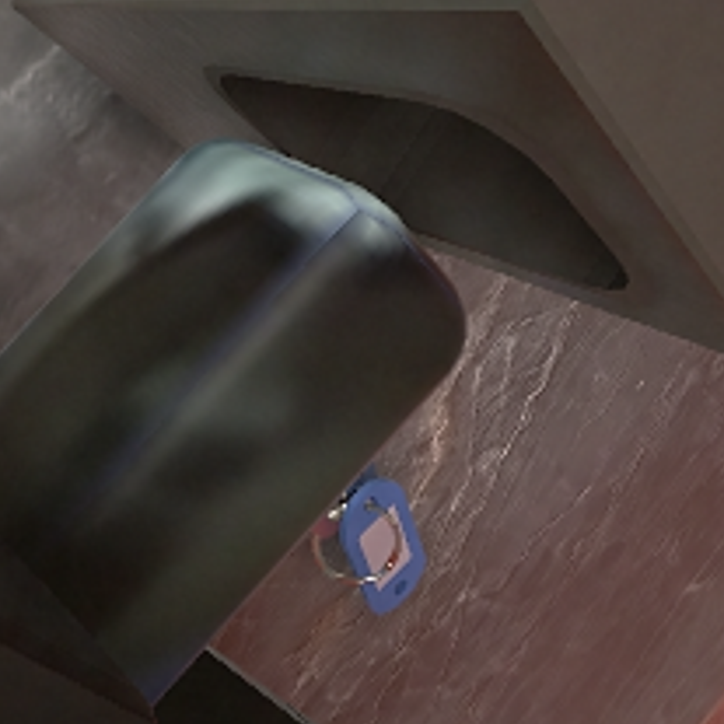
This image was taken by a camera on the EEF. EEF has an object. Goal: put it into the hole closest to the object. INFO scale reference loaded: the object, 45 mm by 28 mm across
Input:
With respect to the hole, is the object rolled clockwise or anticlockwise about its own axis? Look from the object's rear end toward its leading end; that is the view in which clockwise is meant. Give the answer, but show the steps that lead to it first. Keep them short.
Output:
Across its leading end, its midline runs from [294, 149] to [389, 257]
Matched to the hole, that would run from [297, 151] to [385, 255]
So it's rolled about 4° anticlockwise
Final answer: anticlockwise
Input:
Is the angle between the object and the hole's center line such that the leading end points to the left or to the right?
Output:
right
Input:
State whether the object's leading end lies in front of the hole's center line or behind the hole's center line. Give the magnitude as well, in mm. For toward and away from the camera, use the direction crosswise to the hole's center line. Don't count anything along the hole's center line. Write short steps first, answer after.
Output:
Leading end at [343, 206], hole at [397, 173]
Gap along the axis ≈ 4.6 mm
Pushed straight in, it lands at [364, 176]
Its miss has a component of 19.3 px away from the viewer
Scale that way ≈ 2.17 px/mm
Offset = 19.3 / 2.17 = 8.9 mm
Final answer: behind, 8.9 mm
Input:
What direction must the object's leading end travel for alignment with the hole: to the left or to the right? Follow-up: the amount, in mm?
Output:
right, 3.1 mm
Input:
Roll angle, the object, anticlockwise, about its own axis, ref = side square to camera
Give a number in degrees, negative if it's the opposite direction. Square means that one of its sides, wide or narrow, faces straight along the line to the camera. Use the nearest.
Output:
-32
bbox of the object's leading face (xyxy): [231, 125, 486, 308]
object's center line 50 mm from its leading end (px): [67, 509]
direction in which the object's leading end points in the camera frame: [0.67, -0.74, 0.03]
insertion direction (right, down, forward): [0.56, -0.83, 0.05]
